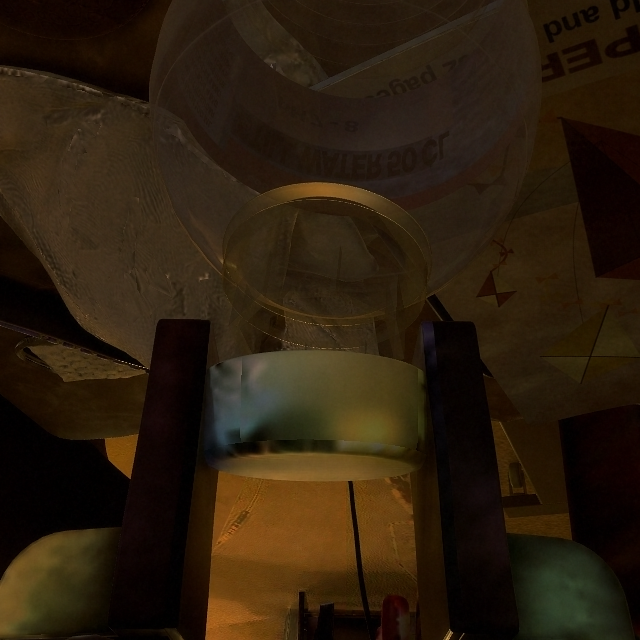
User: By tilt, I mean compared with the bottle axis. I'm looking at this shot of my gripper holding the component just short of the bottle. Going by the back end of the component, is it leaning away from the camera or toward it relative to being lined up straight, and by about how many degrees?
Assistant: Away from the camera, 16°
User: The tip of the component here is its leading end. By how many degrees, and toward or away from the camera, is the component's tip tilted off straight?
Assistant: 16 degrees, toward the camera.
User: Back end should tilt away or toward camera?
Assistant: toward
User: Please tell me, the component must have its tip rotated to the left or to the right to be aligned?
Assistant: To the right.
